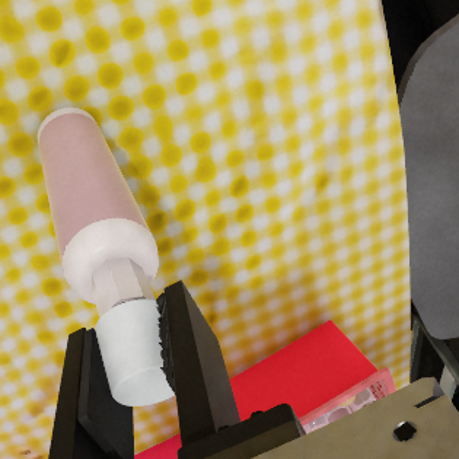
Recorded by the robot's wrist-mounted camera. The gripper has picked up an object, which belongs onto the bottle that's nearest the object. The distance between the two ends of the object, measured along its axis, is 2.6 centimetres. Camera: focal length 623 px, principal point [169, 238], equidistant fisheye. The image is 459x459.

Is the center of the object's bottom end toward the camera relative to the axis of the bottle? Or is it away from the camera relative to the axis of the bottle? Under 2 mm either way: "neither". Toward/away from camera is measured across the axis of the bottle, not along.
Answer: toward

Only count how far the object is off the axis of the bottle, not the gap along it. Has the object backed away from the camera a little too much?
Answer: No

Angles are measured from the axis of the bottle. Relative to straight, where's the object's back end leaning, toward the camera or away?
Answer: It's leaning away from the camera.
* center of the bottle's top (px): [130, 318]
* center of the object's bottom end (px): [132, 321]
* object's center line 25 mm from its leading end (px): [151, 385]
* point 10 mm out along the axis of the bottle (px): [137, 338]
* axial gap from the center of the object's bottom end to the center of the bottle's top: 4.2 mm
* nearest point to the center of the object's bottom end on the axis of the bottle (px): [133, 326]
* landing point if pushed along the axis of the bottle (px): [129, 313]
